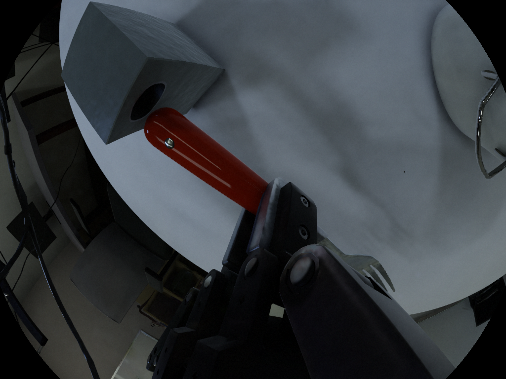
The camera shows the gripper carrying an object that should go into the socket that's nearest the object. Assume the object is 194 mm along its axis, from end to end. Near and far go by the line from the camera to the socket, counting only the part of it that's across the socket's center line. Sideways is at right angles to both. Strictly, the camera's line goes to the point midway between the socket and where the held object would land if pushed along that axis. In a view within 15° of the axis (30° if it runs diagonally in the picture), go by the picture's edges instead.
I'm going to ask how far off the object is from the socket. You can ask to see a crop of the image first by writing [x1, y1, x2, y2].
[110, 60, 290, 240]
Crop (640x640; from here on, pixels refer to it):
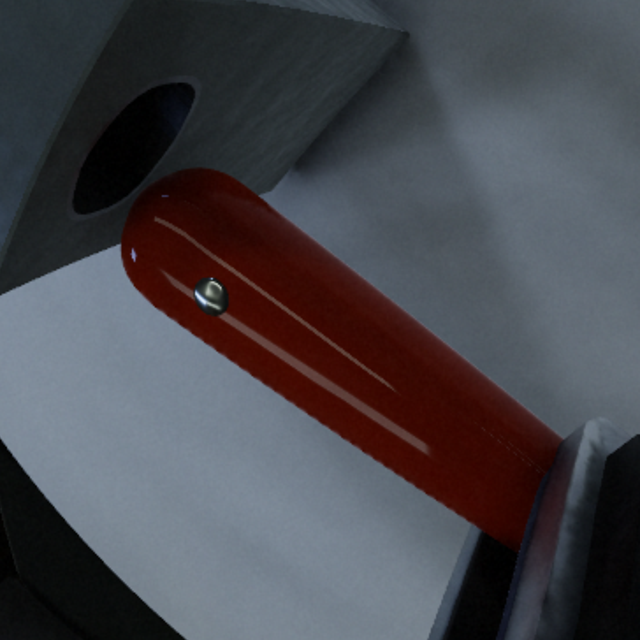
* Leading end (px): (139, 204)
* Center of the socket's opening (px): (131, 150)
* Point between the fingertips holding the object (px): (593, 505)
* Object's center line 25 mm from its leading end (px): (295, 316)
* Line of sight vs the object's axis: 66.2°
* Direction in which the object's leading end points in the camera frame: [-0.78, -0.57, -0.26]
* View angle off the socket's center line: 62.9°
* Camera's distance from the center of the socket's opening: 8.2 cm
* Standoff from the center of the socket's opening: 3 mm
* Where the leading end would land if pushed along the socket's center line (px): (125, 188)
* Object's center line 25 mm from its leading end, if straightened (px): (269, 347)
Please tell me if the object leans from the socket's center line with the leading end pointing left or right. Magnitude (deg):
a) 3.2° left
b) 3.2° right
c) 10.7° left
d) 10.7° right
c
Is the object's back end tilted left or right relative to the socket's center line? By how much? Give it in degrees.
10.7° right
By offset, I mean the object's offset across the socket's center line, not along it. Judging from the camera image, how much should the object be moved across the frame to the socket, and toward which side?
4 mm toward the right
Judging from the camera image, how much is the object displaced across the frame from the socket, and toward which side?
4 mm toward the left
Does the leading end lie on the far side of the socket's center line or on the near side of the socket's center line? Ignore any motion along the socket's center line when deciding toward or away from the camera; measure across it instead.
Far side
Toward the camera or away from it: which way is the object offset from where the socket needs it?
Away
